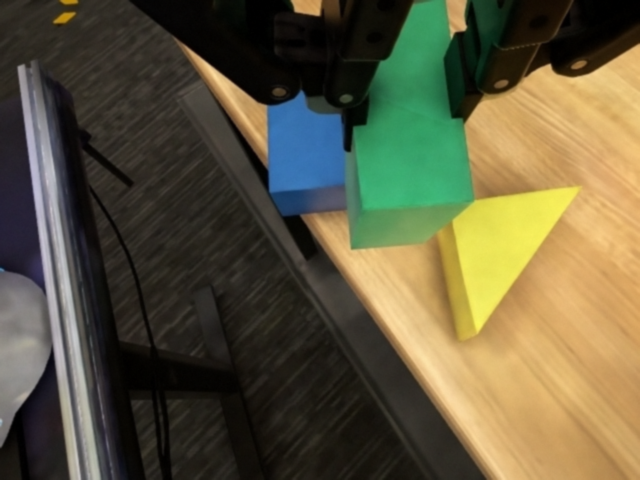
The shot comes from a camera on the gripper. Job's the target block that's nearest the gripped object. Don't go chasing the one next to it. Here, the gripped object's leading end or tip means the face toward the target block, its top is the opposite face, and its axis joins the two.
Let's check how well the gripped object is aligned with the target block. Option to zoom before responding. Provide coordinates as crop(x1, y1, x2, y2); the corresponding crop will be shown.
crop(170, 0, 530, 360)
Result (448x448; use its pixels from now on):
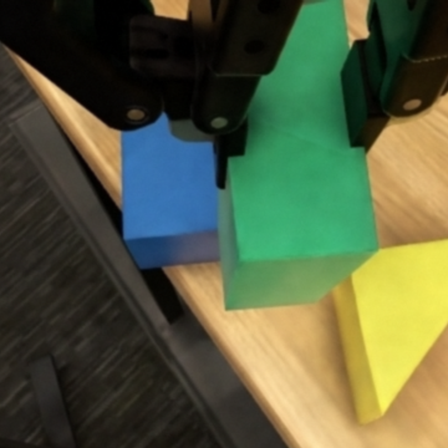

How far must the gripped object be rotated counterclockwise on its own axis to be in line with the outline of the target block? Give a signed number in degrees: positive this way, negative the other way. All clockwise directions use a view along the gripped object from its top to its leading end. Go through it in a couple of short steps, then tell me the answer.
Across its leading end, its midline runs from (209, 137) to (295, 130)
Matched to the target block, that would run from (209, 137) to (295, 130)
So it's rolled about 0°
Final answer: 0

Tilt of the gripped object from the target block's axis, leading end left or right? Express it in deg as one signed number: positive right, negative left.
-5

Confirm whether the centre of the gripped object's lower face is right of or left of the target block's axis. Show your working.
Leading end at (252, 134), target block at (193, 166)
Gap along the axis ≈ 36.7 mm
Pushed straight on, it lands at (253, 181)
Its miss has a component of 57.6 px right
Scale that way ≈ 2.01 px/mm
Offset = 57.6 / 2.01 = 28.7 mm
Final answer: right

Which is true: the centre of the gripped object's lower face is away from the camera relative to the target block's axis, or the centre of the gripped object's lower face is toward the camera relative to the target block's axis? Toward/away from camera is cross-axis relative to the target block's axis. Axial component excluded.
toward

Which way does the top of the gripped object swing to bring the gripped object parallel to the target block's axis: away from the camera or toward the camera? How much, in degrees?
away, 9 deg

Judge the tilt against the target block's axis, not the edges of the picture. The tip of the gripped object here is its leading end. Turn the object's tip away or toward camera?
toward
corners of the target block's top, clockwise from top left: (119, 116), (260, 96), (278, 223), (121, 241)
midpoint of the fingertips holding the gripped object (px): (280, 155)
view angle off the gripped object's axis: 29 deg
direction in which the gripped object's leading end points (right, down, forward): [0.03, 0.19, 0.98]
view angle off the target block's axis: 35 deg
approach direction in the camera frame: [0.13, 0.34, 0.93]
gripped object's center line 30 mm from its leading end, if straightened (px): (251, 83)
